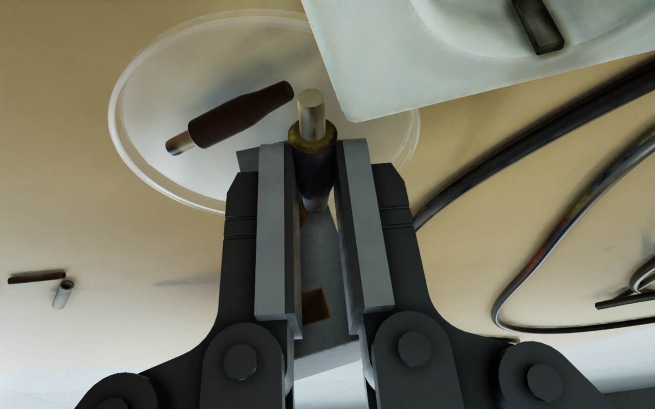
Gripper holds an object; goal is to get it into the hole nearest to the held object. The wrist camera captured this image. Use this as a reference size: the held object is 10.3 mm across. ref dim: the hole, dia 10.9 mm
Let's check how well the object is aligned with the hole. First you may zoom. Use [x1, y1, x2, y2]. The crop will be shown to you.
[210, 60, 410, 260]
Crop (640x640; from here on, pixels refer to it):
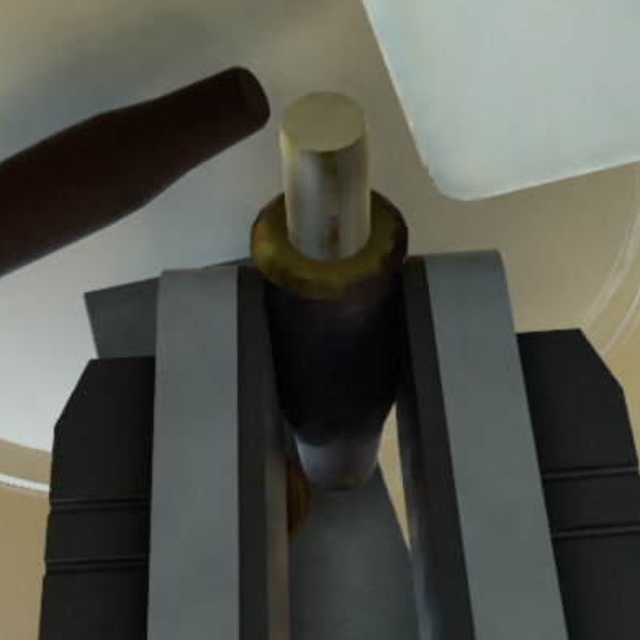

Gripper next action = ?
Shift the object 8.6 mm left and 1.9 mm away from the camera. Then guide it straight in.

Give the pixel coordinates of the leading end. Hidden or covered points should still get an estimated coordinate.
(339, 462)

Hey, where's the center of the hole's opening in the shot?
(243, 499)

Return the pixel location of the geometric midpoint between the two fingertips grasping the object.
(338, 417)

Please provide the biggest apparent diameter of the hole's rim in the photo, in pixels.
123

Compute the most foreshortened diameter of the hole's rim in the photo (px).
106

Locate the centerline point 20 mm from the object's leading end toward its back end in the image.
(332, 313)

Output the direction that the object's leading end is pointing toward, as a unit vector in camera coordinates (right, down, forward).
[0.00, 0.53, 0.85]

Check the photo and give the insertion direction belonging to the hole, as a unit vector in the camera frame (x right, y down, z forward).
[-0.02, 0.50, 0.87]

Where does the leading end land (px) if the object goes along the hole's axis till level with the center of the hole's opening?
(339, 511)

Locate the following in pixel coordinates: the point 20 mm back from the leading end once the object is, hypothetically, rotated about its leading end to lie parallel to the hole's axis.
(338, 320)
